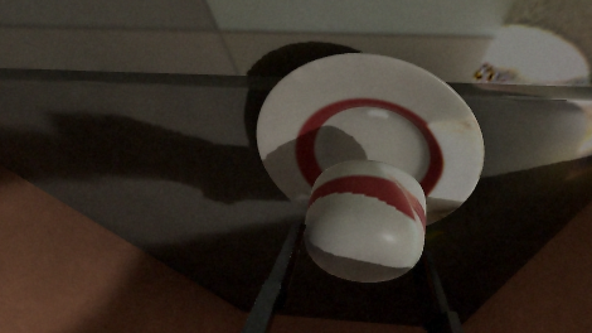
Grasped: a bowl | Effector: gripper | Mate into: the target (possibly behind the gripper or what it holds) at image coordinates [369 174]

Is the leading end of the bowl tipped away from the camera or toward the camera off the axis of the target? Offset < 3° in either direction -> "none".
none

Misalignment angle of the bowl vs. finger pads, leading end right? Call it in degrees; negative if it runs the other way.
0

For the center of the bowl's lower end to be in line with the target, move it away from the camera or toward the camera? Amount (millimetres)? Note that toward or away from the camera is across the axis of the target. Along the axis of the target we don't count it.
Away, 7 mm

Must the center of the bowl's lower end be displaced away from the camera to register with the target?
Yes

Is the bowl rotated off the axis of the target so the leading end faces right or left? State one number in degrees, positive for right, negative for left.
-1

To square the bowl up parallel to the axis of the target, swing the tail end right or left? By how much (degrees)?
Left, 1°

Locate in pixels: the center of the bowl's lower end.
x=369, y=202

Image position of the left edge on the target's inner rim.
x=268, y=158

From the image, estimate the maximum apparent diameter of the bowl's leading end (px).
113 px

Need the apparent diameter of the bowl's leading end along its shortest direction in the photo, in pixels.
72 px

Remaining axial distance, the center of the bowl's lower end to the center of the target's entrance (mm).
33 mm

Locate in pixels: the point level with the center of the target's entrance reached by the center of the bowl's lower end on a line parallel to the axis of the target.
x=373, y=168

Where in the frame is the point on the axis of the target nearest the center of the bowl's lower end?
x=364, y=207

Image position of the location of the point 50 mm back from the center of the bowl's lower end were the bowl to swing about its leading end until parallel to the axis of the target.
x=359, y=268
